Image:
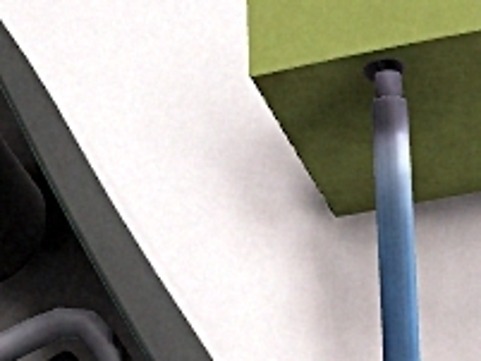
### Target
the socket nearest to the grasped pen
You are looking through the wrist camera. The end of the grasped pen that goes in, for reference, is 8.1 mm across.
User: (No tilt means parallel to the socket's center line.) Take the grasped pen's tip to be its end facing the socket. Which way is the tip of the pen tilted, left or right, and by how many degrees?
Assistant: Right, 5 degrees

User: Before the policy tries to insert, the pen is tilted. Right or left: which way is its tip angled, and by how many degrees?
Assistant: Right, 5 degrees

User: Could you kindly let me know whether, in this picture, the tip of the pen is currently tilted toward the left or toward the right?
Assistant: The tip is tilted toward the right.

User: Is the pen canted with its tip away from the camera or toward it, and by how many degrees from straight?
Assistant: Tip toward the camera, 19°

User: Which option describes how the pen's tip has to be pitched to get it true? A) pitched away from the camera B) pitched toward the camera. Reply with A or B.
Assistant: A

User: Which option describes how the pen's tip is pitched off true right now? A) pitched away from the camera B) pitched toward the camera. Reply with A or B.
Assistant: B

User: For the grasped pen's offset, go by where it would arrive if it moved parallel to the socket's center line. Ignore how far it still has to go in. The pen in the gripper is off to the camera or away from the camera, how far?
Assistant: To the camera, 2.7 mm.
